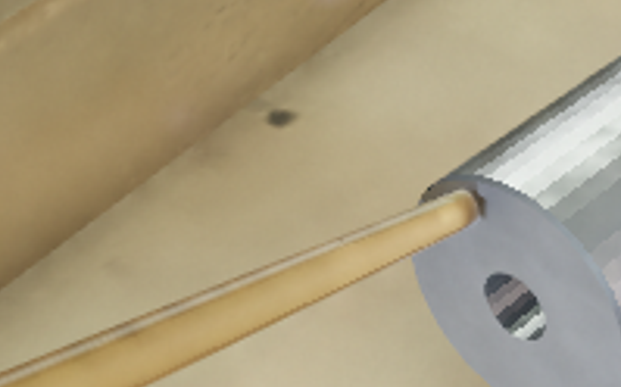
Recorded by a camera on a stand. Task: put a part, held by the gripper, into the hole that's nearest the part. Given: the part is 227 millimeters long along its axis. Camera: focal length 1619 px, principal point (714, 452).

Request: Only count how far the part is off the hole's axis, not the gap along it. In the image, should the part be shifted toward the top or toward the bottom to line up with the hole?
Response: Toward the bottom
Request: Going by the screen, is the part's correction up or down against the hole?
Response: The correction is down on the screen.
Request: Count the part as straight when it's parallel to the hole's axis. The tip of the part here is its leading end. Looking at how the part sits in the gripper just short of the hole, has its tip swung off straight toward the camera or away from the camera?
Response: Its tip has swung 3° toward the camera.
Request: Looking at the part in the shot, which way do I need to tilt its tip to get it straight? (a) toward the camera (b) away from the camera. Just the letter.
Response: b
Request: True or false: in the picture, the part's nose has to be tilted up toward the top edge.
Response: True
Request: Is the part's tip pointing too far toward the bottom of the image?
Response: Yes
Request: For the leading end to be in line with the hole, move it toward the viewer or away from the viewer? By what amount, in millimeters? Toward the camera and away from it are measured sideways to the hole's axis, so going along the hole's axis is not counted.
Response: away, 5.0 mm
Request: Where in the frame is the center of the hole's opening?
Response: (514, 307)
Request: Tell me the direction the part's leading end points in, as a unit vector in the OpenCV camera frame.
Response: [0.70, -0.43, 0.56]
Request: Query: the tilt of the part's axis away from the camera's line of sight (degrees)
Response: 59°
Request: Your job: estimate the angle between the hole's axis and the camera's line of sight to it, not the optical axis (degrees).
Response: 56°
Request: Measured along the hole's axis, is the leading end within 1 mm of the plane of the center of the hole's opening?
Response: yes
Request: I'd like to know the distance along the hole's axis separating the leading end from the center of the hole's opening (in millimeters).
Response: 0.9 mm
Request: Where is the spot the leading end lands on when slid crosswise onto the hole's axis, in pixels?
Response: (508, 312)
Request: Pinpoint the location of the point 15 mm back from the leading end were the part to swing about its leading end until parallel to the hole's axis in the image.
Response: (342, 296)
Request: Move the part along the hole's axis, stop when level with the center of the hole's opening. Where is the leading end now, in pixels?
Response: (475, 202)
